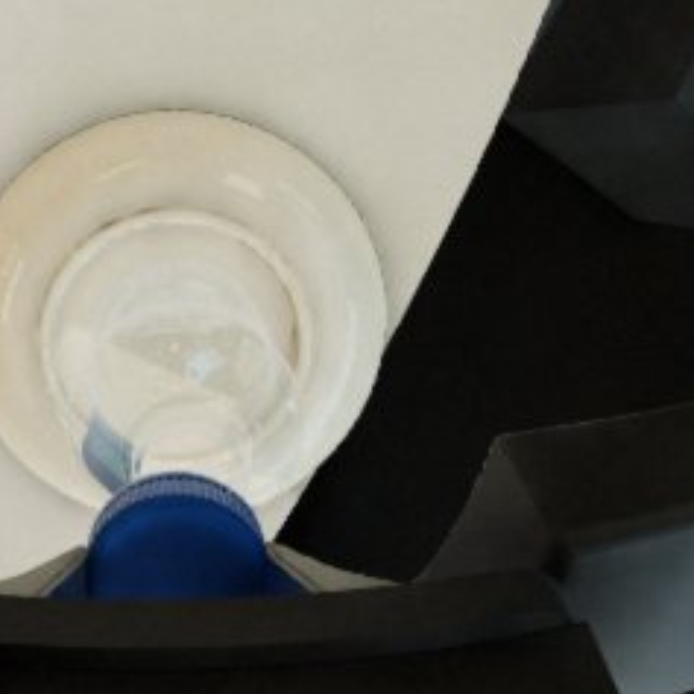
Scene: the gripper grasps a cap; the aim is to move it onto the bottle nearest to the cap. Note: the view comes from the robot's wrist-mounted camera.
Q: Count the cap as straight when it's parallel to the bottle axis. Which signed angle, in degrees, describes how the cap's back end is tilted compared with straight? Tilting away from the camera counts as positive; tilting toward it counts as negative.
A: -8°
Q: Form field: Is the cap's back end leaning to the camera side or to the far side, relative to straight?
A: The back end leans 8° to the camera side.
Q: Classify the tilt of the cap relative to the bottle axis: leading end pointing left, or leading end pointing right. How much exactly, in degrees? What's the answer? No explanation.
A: right, 1 degree
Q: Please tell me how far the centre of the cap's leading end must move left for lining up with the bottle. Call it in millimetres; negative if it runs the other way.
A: -4
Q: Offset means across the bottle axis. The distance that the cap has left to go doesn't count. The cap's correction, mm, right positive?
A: 4 mm
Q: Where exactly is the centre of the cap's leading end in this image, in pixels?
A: (176, 551)
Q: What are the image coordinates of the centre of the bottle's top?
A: (191, 484)
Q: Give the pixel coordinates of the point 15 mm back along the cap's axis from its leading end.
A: (175, 579)
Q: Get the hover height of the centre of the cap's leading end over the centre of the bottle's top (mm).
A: 35 mm
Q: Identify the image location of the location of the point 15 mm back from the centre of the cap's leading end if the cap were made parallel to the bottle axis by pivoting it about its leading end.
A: (178, 590)
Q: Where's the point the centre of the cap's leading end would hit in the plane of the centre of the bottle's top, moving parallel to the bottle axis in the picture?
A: (173, 480)
